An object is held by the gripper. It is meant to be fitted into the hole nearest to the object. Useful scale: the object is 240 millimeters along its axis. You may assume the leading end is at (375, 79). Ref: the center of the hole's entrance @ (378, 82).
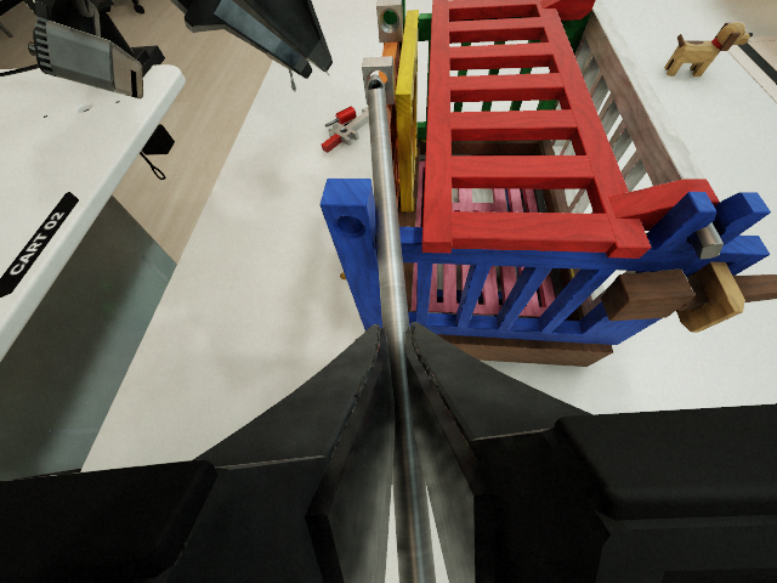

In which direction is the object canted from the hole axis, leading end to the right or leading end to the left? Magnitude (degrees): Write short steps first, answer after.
Leading end at (375, 79)
50 mm back along its center line: (381, 158)
If it were straight, that would be at (360, 150)
The difference has a component of 22.6 px to the right
At about 2.64 px/mm, that's 22.6 / 2.64 = 8.6 mm
Its rear end leans asin(8.6 / 50) = 10° that way, so its leading end points to the left
=> Left, 10°
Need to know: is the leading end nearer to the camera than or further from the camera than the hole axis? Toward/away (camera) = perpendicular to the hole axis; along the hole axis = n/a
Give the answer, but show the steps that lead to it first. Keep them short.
Leading end at (375, 79), hole at (378, 82)
Gap along the axis ≈ 4.0 mm
Pushed straight in, it lands at (375, 74)
Its miss has a component of 6.9 px nearer to the camera
Scale that way ≈ 2.29 px/mm
Offset = 6.9 / 2.29 = 3.0 mm
=> Nearer
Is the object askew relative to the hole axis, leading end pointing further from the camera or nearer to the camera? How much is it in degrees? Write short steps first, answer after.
Leading end at (375, 79)
50 mm back along its center line: (381, 158)
If it were straight, that would be at (360, 150)
The difference has a component of 3.6 px further from the camera
At about 2.24 px/mm, that's 3.6 / 2.24 = 1.6 mm
Its rear end leans asin(1.6 / 50) = 2° that way, so its leading end points nearer to the camera
=> Nearer, 2°
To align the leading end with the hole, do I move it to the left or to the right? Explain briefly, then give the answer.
Leading end at (375, 79), hole at (378, 82)
Gap along the axis ≈ 4.0 mm
Pushed straight in, it lands at (375, 74)
Its miss has a component of 3.7 px to the left
Scale that way ≈ 2.18 px/mm
Offset = 3.7 / 2.18 = 1.7 mm
=> Right
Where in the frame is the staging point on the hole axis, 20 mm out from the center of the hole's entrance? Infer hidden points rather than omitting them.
(373, 107)
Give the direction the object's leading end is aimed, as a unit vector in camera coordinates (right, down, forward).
[-0.07, -0.91, 0.42]
